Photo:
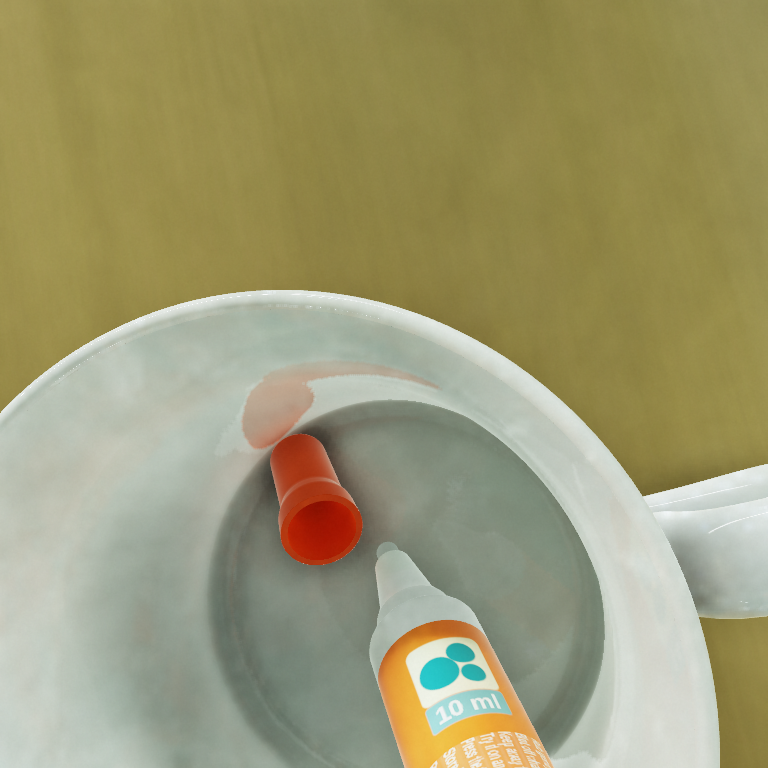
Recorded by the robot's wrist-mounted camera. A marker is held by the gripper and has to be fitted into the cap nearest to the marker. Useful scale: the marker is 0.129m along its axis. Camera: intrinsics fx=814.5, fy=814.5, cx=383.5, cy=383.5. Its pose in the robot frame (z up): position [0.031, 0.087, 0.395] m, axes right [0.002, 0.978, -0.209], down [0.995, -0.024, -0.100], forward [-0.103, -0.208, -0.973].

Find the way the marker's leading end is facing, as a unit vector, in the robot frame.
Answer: [-0.46, -0.40, -0.79]
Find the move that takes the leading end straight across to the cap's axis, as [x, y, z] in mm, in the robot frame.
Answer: [3.3, -8.3, 2.5]
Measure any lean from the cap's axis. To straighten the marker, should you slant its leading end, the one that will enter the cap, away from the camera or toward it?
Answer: toward
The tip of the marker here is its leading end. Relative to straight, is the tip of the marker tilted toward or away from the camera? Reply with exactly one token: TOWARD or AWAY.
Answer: AWAY
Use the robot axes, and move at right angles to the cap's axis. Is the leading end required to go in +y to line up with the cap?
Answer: no
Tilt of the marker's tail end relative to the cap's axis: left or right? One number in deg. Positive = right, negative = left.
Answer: -1
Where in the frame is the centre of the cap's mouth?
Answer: [322, 530]
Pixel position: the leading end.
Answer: [385, 548]
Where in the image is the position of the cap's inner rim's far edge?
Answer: [332, 556]
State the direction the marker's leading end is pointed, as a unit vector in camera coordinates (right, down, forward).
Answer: [-0.23, -0.37, 0.90]
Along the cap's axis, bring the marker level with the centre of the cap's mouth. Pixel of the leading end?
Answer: [369, 512]
